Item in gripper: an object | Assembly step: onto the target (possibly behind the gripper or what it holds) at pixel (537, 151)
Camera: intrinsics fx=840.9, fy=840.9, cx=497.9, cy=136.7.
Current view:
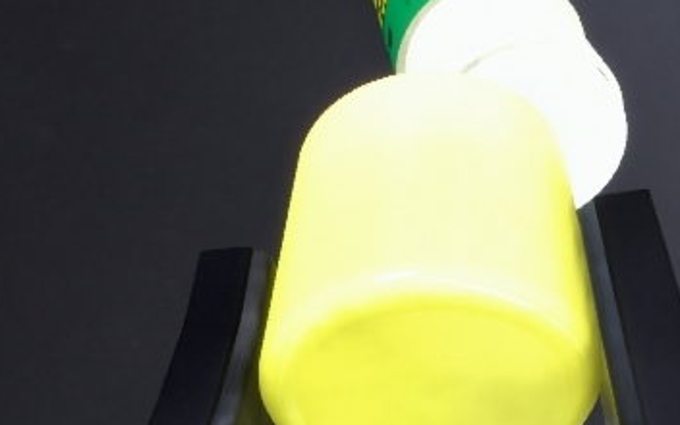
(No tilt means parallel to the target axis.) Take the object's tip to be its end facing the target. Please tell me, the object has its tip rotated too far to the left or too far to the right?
Too far to the right.
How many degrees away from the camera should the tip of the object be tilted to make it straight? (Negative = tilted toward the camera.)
2.6°
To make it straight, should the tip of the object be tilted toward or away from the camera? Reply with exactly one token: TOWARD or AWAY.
AWAY
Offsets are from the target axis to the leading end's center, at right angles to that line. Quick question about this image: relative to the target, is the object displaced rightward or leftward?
It's displaced leftward.
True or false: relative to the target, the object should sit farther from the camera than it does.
True
